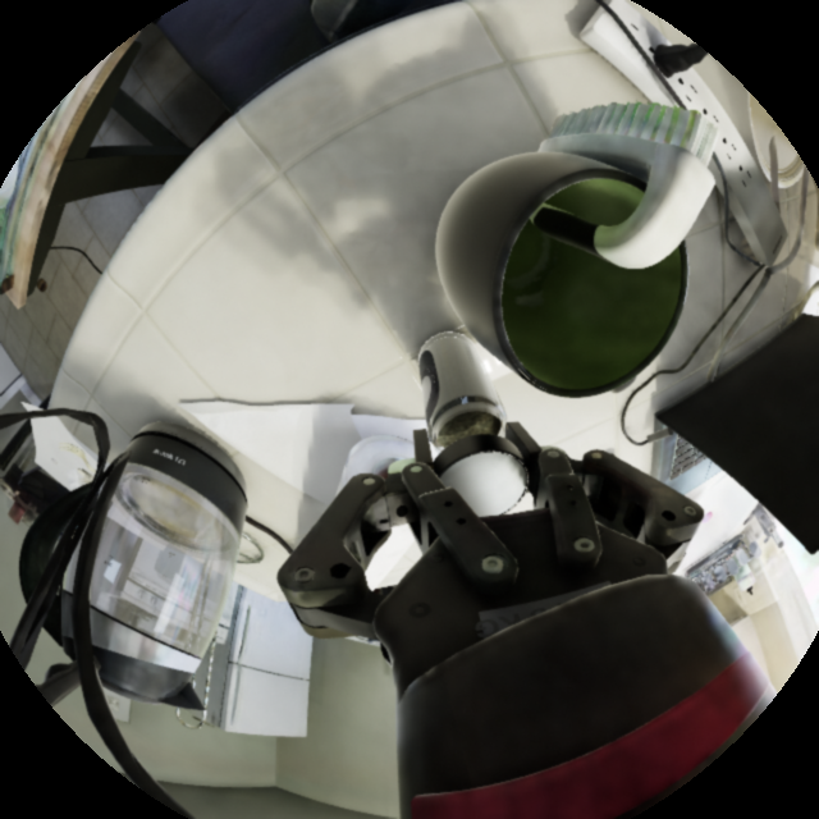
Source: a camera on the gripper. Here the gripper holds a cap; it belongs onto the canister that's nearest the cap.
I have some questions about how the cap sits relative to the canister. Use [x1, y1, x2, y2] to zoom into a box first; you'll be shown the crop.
[400, 370, 560, 530]
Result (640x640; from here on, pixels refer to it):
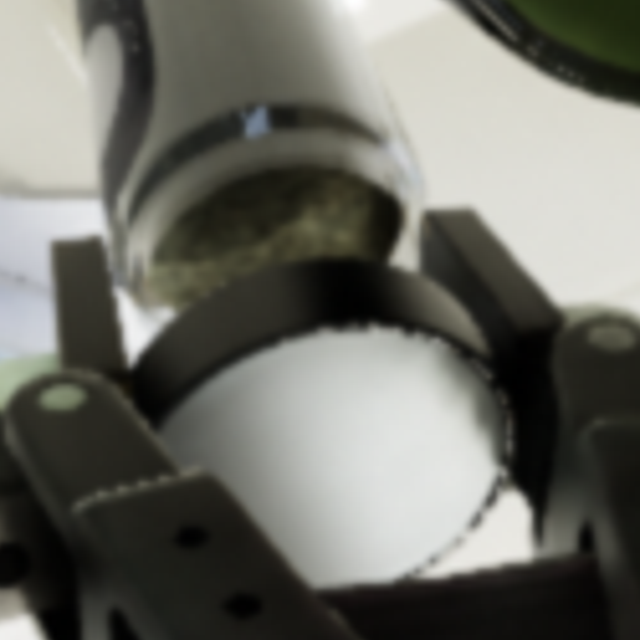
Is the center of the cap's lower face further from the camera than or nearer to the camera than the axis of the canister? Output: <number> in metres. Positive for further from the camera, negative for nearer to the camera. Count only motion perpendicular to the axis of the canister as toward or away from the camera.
0.000
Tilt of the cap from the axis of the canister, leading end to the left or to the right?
left
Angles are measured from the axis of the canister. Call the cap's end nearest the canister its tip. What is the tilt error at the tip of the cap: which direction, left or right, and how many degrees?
Left, 2°
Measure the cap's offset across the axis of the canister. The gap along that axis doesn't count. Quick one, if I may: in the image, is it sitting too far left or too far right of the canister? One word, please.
left
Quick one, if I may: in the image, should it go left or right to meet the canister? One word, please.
right
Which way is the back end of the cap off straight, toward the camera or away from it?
Toward the camera, by 9°.
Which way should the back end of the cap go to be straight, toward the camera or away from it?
Away from the camera, by 9°.
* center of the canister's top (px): (275, 245)
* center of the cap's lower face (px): (303, 415)
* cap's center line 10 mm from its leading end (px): (321, 473)
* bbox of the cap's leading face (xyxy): [112, 254, 486, 548]
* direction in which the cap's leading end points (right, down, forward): [-0.04, -0.48, 0.87]
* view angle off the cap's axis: 43 degrees
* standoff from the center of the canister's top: 0.028 m
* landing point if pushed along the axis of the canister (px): (261, 251)
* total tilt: 9 degrees
